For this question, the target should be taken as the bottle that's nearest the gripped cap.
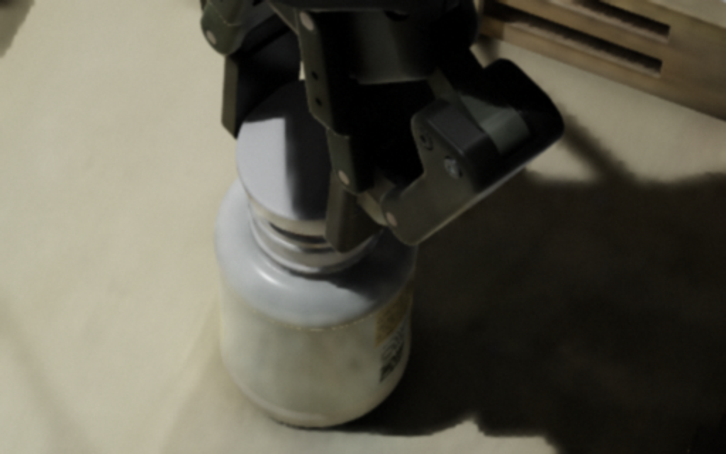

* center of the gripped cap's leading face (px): (317, 163)
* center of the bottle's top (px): (316, 185)
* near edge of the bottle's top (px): (316, 244)
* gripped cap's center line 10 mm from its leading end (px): (311, 149)
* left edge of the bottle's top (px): (250, 185)
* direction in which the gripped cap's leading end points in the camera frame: [0.13, 0.34, 0.93]
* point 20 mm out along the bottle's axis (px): (316, 148)
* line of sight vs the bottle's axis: 29°
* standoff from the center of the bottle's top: 11.6 mm
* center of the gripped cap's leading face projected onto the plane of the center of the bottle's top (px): (317, 185)
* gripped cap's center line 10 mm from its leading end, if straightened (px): (317, 144)

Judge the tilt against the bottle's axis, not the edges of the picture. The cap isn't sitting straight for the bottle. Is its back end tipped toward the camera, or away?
Toward

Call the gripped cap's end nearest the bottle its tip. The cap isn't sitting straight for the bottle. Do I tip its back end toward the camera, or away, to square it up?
Away

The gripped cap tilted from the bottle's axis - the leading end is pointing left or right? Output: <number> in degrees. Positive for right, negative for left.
9

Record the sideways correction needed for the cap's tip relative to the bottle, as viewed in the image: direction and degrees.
Left, 9°
